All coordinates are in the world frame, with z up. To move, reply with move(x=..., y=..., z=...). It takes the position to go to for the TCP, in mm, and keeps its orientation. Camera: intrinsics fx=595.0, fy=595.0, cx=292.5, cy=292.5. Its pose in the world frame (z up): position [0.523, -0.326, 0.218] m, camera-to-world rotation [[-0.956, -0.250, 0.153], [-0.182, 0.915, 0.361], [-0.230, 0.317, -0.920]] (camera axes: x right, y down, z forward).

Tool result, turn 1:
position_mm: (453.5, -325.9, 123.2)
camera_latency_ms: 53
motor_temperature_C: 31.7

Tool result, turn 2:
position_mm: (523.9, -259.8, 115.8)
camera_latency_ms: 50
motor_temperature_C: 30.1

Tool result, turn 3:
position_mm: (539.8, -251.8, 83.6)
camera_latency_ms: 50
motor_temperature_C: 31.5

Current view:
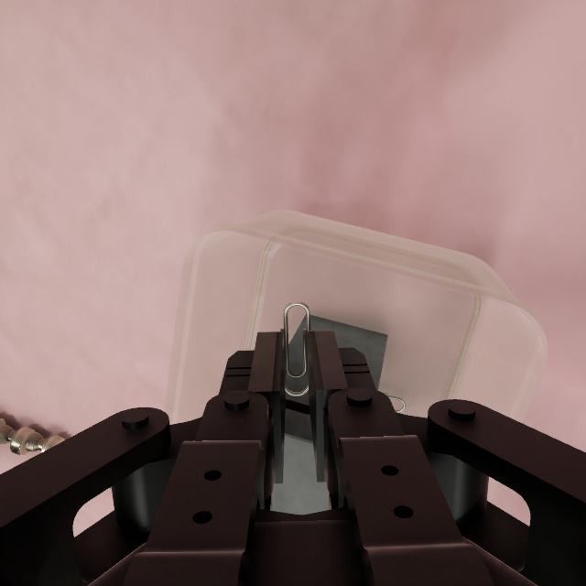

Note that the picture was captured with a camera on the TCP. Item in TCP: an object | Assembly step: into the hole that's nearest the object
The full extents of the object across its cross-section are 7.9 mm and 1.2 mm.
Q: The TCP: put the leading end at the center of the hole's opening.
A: move(x=541.1, y=-245.4, z=78.5)
